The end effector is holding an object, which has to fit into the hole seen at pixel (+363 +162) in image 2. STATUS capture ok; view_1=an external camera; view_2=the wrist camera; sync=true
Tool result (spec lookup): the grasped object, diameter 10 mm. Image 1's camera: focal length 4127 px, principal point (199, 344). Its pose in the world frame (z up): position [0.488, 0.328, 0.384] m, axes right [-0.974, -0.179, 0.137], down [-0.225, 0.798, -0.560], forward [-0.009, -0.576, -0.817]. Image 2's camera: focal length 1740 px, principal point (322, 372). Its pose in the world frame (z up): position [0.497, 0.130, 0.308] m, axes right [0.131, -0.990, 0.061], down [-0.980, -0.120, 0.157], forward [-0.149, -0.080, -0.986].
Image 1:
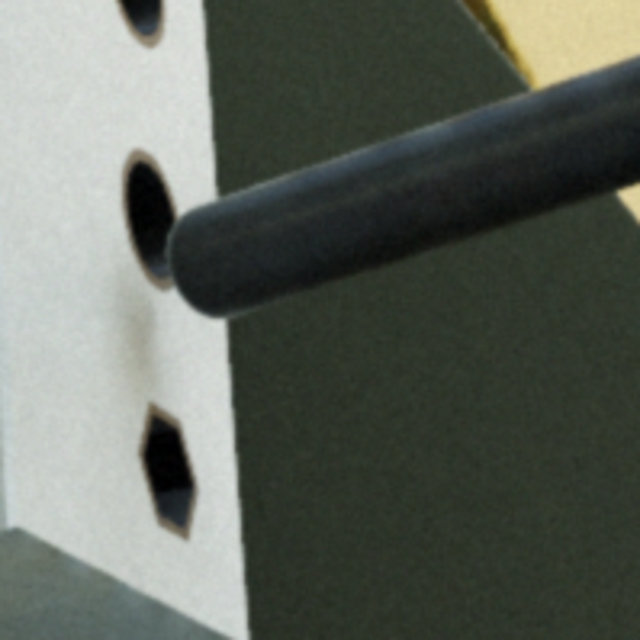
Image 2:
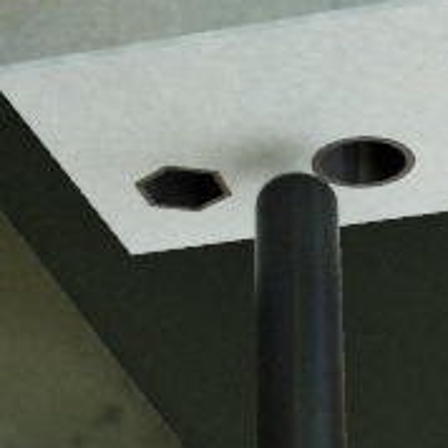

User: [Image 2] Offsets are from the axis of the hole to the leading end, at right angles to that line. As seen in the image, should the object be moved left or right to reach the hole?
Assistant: Right
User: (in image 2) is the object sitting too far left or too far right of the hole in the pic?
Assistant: too far left
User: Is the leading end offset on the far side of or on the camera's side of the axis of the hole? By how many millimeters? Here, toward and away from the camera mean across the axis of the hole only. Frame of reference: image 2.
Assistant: Camera's side, 3.0 mm
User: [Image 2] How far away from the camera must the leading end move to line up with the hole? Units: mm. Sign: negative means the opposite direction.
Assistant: 3.0
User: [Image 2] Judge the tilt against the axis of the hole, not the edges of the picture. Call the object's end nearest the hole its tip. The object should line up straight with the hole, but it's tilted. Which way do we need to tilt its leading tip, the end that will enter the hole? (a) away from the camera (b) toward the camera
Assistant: b
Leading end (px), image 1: (185, 271)
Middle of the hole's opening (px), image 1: (152, 220)
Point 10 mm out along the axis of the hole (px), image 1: (256, 197)
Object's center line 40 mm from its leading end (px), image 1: (592, 135)
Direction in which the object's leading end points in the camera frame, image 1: [-0.83, 0.27, 0.50]
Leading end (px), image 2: (296, 187)
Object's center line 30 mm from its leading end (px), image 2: (299, 400)
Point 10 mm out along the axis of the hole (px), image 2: (365, 235)
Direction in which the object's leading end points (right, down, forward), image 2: [-0.02, -0.84, 0.54]
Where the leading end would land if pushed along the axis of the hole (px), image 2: (295, 152)
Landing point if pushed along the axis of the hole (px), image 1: (134, 282)
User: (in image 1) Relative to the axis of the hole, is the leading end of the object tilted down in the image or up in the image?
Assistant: Down
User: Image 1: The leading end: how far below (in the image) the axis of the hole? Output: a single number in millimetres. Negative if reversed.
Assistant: 5.0
